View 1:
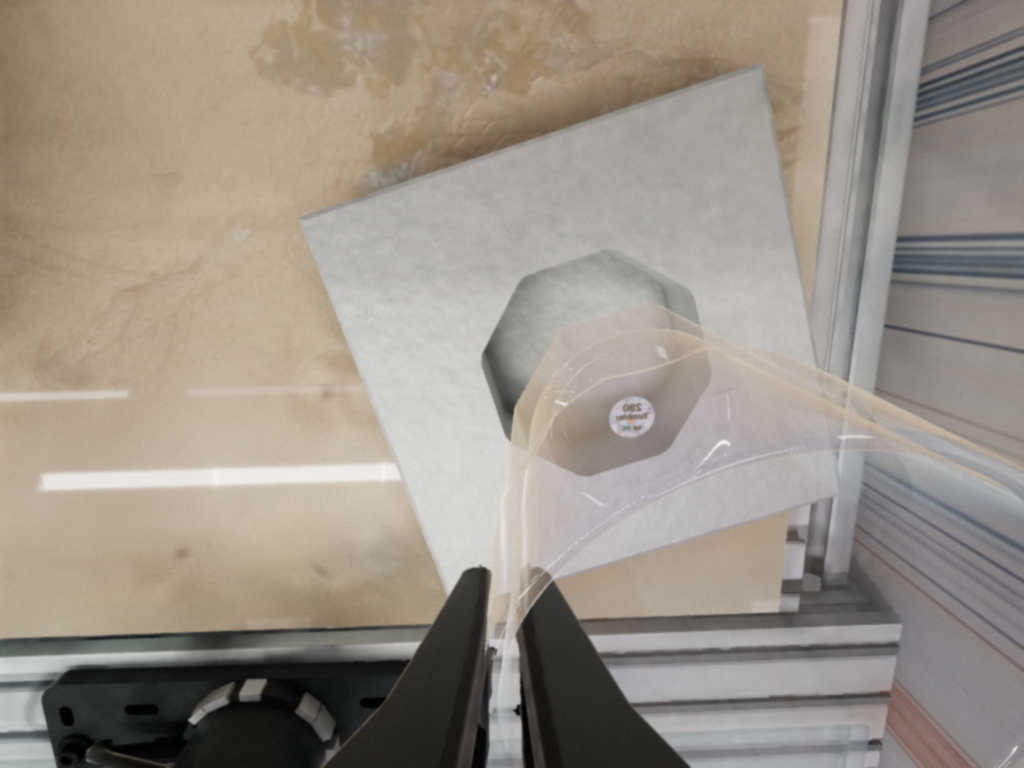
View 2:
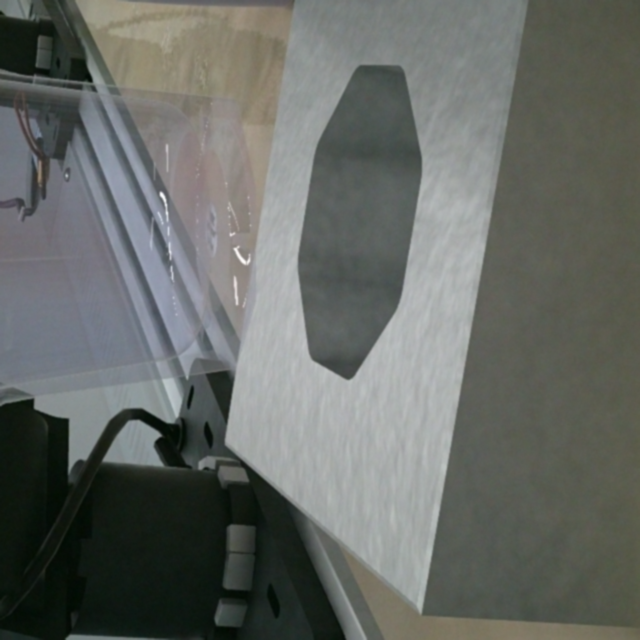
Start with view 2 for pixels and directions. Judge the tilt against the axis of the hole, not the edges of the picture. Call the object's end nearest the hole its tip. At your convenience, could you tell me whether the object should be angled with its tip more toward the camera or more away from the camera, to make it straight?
Away
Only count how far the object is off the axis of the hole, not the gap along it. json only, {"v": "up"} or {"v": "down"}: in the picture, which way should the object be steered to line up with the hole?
{"v": "up"}
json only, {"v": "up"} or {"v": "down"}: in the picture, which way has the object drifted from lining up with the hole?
{"v": "down"}
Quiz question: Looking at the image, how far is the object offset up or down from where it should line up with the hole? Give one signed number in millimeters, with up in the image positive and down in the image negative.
-6.8 mm
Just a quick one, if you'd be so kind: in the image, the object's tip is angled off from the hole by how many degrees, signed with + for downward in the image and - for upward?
-9°
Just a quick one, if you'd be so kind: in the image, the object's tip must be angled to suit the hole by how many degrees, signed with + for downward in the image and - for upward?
+9°
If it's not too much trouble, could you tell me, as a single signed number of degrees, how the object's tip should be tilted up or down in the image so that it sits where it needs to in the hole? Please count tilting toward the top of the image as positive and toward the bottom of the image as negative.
-9°
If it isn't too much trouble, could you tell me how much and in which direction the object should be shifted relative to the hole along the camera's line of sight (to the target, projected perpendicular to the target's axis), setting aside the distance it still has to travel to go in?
1.1 mm away from the camera
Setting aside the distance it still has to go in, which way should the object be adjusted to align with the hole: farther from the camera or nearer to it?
Farther
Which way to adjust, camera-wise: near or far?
Far.
